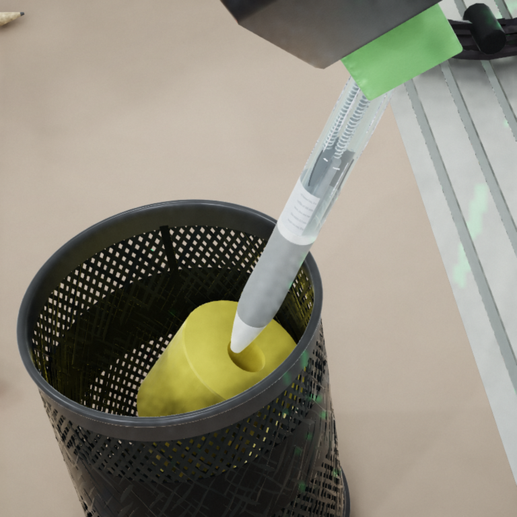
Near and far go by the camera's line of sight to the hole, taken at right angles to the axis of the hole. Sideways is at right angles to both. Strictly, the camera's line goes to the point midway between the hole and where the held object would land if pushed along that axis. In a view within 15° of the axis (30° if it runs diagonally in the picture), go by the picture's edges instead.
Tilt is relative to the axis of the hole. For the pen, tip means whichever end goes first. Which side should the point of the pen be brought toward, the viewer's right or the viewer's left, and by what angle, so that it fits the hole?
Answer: The viewer's left, 6.8°

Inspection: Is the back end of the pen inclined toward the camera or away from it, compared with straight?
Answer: The back end is inclined 5.7° toward the camera.

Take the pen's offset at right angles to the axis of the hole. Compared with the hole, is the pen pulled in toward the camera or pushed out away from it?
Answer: Pulled in

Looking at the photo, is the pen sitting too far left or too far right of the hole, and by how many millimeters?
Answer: Too far left, 3.4 mm

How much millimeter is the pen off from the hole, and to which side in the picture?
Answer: 3.4 mm to the left

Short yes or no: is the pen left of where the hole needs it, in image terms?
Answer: Yes
